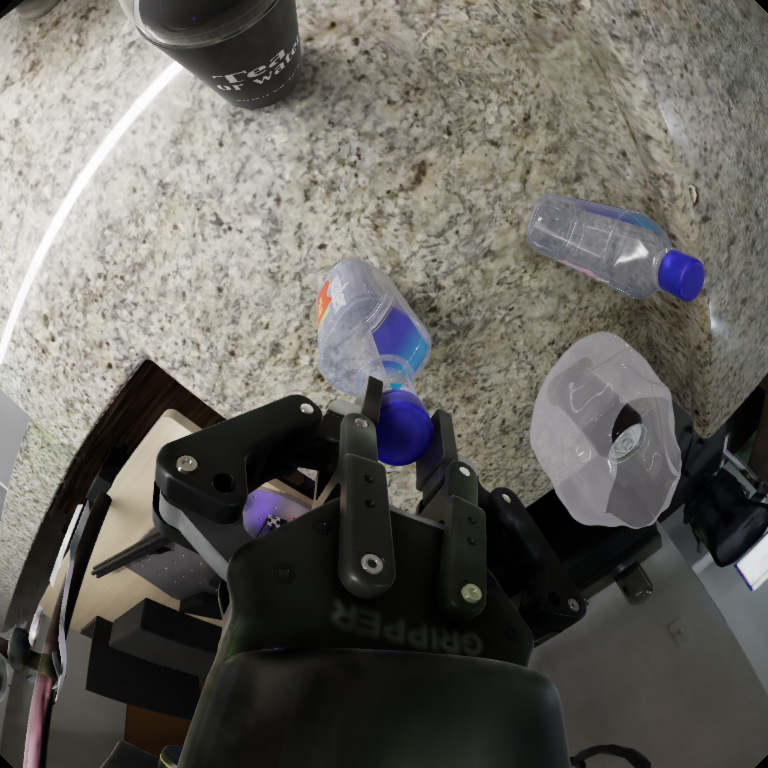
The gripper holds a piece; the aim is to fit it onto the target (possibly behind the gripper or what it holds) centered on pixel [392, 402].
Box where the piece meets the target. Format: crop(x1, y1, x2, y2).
crop(330, 360, 460, 490)
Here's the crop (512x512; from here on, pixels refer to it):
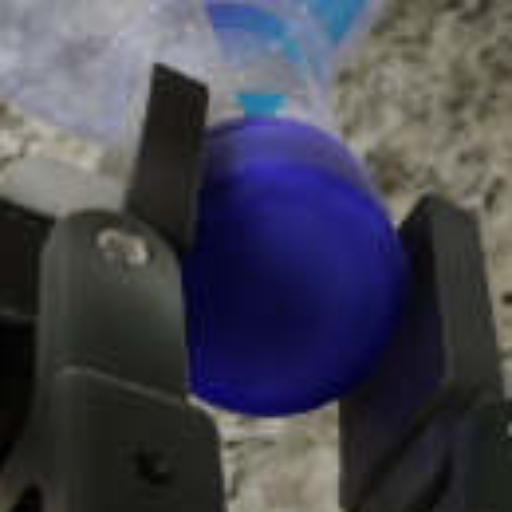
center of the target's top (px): (244, 165)
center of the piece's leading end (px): (258, 236)
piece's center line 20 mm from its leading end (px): (274, 297)
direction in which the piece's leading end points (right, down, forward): [-0.06, -0.24, 0.97]
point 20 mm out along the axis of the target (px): (277, 263)
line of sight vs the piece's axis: 20°
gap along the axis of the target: 10.6 mm
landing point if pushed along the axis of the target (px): (242, 186)
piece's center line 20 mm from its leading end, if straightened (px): (293, 344)
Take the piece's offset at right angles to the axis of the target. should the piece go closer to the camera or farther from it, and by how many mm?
closer to the camera, 3.1 mm
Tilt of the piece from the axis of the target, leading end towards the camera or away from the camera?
away
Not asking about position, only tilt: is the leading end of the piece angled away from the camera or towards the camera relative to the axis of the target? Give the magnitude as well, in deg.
away, 19°
